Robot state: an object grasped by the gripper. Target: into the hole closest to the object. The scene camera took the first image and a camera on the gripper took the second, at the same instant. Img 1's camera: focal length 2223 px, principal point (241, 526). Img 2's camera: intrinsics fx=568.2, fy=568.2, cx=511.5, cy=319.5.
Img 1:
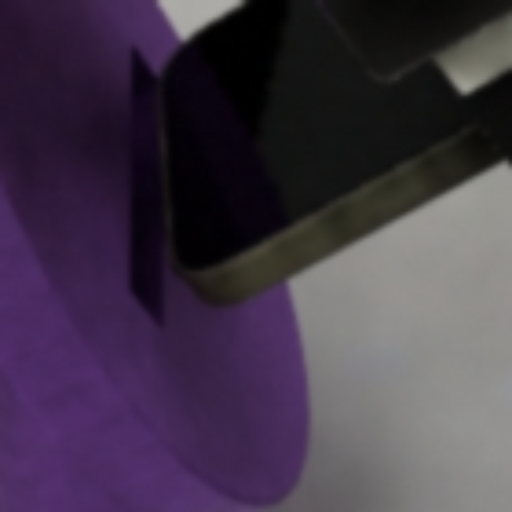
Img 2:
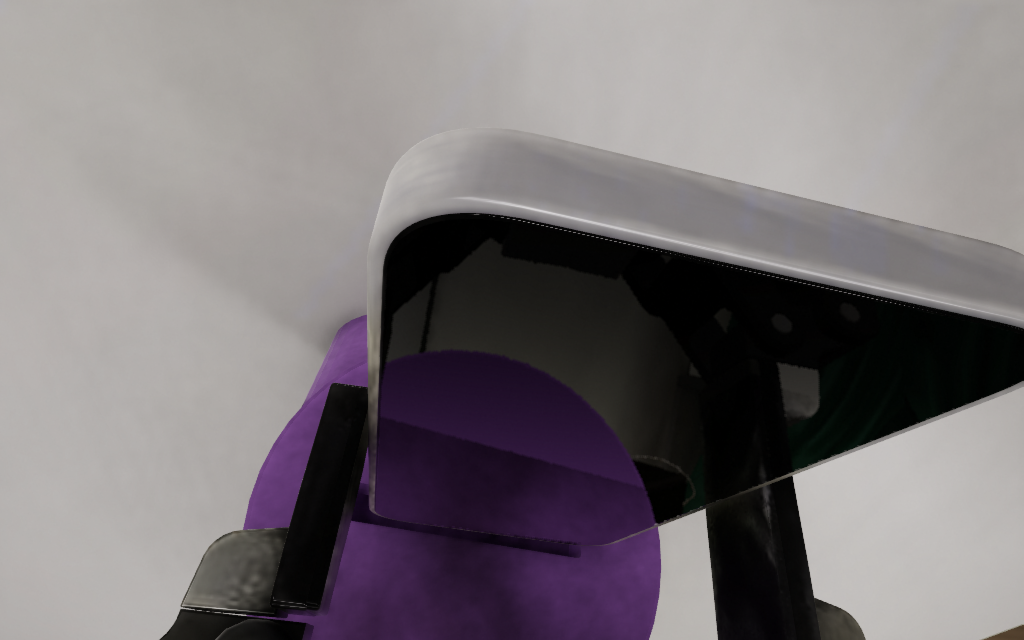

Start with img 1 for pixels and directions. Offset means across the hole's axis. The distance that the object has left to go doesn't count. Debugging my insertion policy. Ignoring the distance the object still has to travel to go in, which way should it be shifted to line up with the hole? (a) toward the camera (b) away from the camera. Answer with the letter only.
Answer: b
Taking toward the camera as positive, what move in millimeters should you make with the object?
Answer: -4.2 mm
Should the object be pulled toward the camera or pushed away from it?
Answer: pushed
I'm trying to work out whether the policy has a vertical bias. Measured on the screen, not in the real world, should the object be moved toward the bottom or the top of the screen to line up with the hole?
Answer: Top
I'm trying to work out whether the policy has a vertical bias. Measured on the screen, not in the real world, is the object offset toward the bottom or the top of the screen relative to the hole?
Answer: Bottom
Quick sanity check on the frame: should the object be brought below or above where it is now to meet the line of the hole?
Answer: Above
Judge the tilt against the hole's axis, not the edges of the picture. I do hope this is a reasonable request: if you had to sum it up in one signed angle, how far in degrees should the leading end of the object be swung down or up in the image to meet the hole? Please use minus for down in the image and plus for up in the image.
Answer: +4°
